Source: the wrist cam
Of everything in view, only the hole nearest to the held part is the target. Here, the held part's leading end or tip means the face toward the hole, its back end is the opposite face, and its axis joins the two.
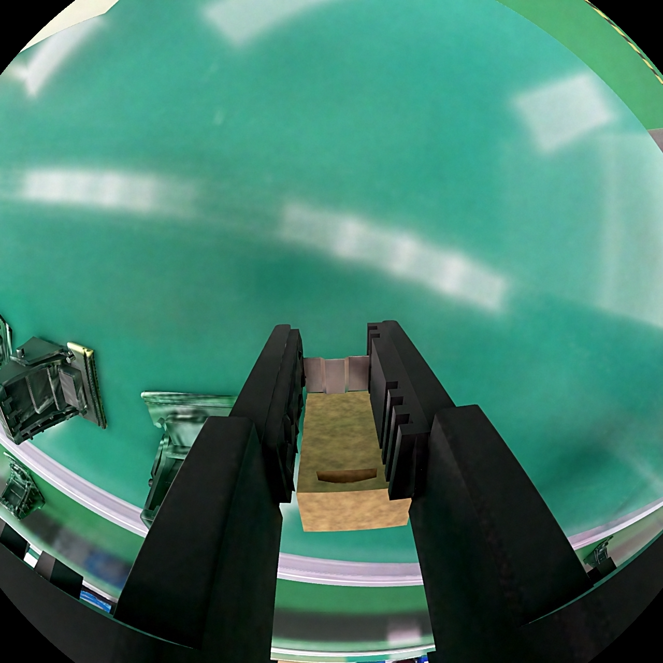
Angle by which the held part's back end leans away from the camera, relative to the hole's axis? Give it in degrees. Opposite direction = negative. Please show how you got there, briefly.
If it were straight, the held part would be seen about 59° from end-on
It's seen about 51° from end-on
Its back end leans 59 - 51 = 8° closer to the camera, so its leading end points farther from the camera
=> -8

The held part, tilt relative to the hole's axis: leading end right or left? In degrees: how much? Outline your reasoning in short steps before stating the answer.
Leading end at [338, 389]
10 mm back along its center line: [337, 356]
If it were straight, that would be at [337, 353]
The difference has a component of 0.3 px right
At about 4.23 px/mm, that's 0.3 / 4.23 = 0.1 mm
Its back end leans asin(0.1 / 10) = 1° that way, so its leading end points left
=> 1° left
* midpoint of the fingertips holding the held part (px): [337, 352]
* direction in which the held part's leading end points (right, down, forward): [0.03, 0.89, 0.46]

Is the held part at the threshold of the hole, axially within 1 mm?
no
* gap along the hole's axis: 33.1 mm
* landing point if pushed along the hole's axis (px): [341, 477]
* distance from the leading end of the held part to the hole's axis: 1.9 mm
